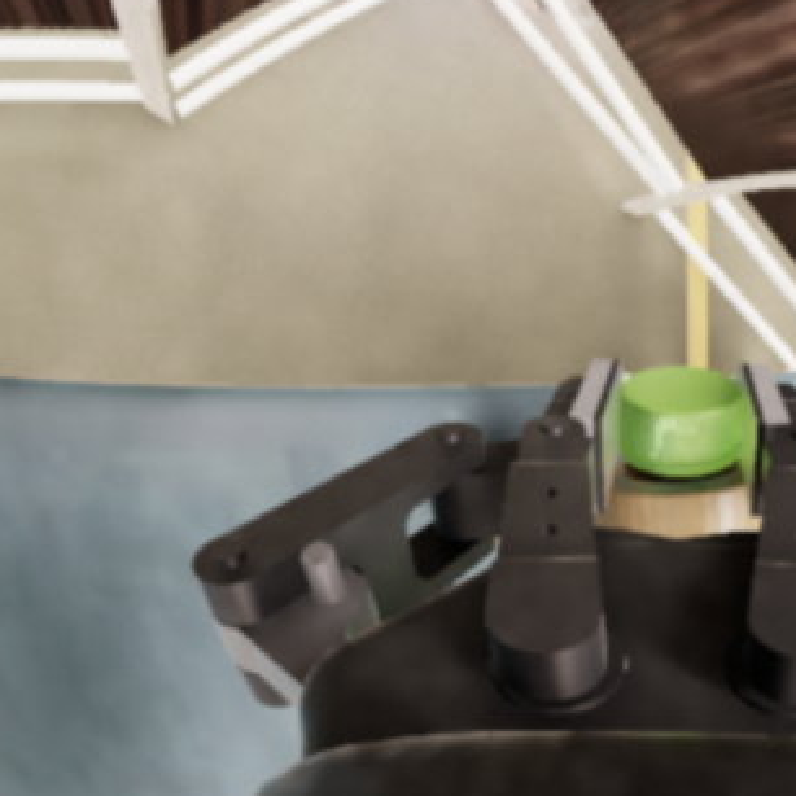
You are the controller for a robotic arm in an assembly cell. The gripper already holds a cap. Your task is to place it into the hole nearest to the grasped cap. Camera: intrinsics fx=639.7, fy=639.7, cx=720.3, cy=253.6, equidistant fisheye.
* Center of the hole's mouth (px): [681, 465]
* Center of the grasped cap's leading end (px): [680, 445]
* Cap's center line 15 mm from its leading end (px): [681, 390]
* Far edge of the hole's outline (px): [680, 451]
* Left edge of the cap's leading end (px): [618, 444]
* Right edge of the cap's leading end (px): [741, 445]
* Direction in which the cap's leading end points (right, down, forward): [-0.04, 0.98, 0.19]
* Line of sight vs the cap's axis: 61°
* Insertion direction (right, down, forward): [0.06, 1.00, -0.07]
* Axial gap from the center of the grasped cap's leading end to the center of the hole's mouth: 6.3 mm
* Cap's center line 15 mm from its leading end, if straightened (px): [676, 385]
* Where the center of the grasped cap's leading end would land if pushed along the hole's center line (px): [681, 470]
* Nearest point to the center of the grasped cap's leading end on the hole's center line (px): [679, 441]
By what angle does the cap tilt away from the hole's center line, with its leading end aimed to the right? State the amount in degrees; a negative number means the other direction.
-4
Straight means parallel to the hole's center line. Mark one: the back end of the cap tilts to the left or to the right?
right
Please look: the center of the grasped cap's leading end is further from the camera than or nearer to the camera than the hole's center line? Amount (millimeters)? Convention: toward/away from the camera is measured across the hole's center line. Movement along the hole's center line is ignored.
Hard to tell from this view: probably between 8.0 mm nearer and 3.0 mm further. A closer look or another angle would help.
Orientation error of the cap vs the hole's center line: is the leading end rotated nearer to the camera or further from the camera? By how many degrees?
Further, 16°
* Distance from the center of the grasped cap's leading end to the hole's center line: 4.7 mm
